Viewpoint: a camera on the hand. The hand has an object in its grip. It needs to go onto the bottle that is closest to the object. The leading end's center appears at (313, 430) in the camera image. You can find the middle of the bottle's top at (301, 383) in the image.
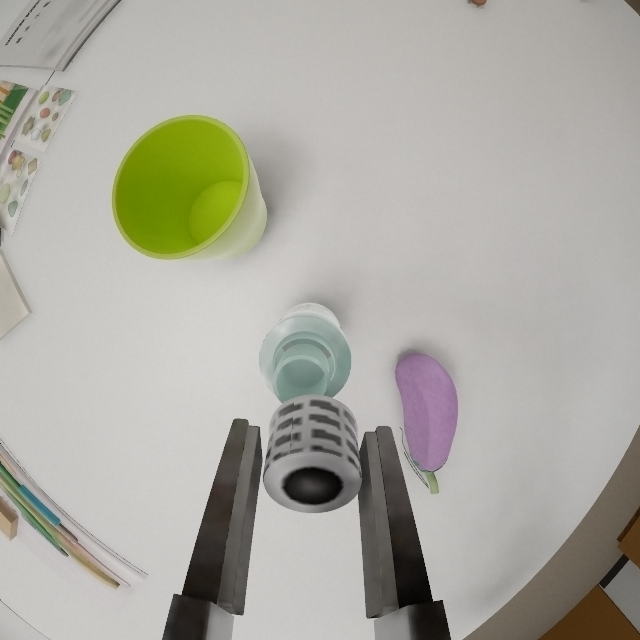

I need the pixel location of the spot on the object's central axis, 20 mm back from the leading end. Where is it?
(312, 478)
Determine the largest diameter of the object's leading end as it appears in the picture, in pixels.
88 px
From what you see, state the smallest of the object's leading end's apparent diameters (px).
67 px
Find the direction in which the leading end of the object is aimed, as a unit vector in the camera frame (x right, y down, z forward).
[0.00, -0.34, 0.94]
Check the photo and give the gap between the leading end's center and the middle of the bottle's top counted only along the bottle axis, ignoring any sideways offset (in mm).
13.5 mm
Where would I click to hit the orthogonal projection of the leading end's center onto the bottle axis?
(299, 397)
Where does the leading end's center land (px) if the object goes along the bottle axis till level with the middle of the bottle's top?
(313, 414)
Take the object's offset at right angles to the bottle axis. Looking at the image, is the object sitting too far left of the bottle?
No
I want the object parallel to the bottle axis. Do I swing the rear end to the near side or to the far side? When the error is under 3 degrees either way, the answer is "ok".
near side
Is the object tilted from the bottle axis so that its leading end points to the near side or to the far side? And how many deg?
near side, 14 degrees
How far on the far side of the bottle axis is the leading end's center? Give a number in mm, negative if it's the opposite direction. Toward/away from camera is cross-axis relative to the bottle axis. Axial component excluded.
+10.9
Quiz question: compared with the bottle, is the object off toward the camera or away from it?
Away from it
